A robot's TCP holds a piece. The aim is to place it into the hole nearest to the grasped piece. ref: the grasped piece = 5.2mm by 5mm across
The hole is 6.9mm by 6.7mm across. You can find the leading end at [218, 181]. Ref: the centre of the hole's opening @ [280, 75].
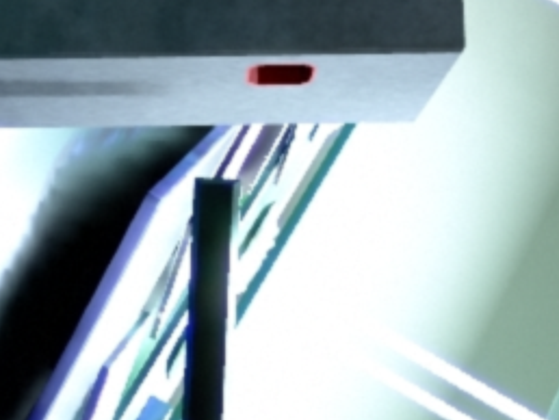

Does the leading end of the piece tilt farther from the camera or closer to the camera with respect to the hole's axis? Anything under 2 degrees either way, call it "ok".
ok

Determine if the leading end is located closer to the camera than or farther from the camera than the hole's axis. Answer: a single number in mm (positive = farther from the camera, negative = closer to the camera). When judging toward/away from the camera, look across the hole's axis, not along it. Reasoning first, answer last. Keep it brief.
Leading end at [218, 181], hole at [280, 75]
Gap along the axis ≈ 11.1 mm
Pushed straight in, it lands at [216, 87]
Its miss has a component of 10.4 px farther from the camera
Scale that way ≈ 2.82 px/mm
Offset = 10.4 / 2.82 = 3.7 mm
Answer: 3.7

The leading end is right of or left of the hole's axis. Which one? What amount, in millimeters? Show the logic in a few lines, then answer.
Leading end at [218, 181], hole at [280, 75]
Gap along the axis ≈ 11.1 mm
Pushed straight in, it lands at [216, 87]
Its miss has a component of 64.3 px left
Scale that way ≈ 8.9 px/mm
Offset = 64.3 / 8.9 = 7.2 mm
Answer: 7.2 mm left

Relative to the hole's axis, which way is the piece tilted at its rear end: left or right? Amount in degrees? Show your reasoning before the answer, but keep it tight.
Leading end at [218, 181]
20 mm back along its center line: [209, 358]
If it were straight, that would be at [220, 359]
The difference has a component of 11.1 px left
At about 9.06 px/mm, that's 11.1 / 9.06 = 1.2 mm
Its rear end leans asin(1.2 / 20) = 3° that way, so its leading end points right
Answer: 3 degrees left

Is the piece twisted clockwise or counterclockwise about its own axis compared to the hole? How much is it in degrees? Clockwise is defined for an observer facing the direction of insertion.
2 degrees counterclockwise

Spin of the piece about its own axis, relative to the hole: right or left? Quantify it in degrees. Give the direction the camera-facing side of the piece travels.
2 degrees left

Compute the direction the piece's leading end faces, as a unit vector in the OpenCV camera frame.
[0.05, -0.99, 0.14]
